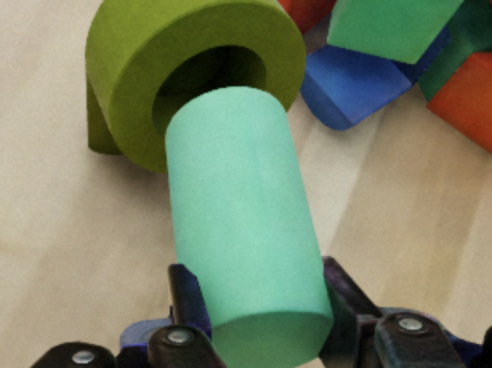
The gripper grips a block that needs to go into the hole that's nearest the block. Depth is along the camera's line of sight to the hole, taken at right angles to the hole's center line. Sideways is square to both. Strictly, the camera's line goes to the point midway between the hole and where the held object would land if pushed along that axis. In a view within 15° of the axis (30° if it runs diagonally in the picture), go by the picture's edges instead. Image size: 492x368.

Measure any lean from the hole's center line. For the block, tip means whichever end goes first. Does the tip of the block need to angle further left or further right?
Further left
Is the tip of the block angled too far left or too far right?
Too far right
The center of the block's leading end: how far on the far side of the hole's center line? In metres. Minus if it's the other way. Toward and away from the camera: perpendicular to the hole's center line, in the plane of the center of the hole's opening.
-0.0033
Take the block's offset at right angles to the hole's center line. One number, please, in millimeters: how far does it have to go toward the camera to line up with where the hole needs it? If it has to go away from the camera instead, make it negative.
-3.3 mm
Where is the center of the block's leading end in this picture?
(225, 131)
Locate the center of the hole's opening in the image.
(209, 98)
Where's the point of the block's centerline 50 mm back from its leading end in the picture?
(248, 266)
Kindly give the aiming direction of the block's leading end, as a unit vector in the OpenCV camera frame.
[-0.04, -0.84, 0.55]
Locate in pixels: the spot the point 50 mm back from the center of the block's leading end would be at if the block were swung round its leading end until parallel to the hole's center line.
(295, 255)
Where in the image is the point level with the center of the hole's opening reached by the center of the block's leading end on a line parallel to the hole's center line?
(203, 93)
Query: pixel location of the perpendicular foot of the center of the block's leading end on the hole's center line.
(230, 136)
